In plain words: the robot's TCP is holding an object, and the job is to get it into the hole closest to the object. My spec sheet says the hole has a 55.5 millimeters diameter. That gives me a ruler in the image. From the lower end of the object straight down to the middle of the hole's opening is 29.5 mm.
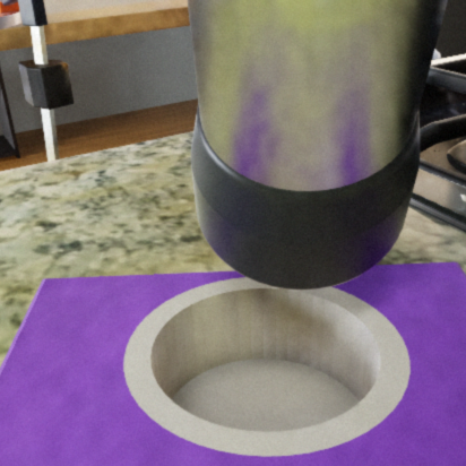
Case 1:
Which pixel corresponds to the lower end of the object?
(298, 200)
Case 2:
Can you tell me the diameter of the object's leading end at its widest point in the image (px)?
208
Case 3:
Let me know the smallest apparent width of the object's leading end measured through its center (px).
170
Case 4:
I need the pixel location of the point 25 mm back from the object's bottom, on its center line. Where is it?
(303, 134)
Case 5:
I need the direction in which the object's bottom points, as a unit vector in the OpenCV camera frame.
[0.10, 0.47, 0.88]
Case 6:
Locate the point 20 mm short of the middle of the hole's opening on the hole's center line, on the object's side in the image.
(262, 279)
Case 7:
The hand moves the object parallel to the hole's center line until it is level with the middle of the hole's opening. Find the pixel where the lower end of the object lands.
(296, 298)
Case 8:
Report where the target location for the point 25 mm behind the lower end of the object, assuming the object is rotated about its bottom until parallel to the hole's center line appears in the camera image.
(301, 100)
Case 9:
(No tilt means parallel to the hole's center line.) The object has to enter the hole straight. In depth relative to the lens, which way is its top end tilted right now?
Toward the lens
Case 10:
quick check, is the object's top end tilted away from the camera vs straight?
no
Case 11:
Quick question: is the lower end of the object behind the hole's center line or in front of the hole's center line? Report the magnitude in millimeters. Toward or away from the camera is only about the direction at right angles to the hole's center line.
22.6 mm behind
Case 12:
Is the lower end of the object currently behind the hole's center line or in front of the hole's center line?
Behind
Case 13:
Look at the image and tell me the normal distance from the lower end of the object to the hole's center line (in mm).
24.1
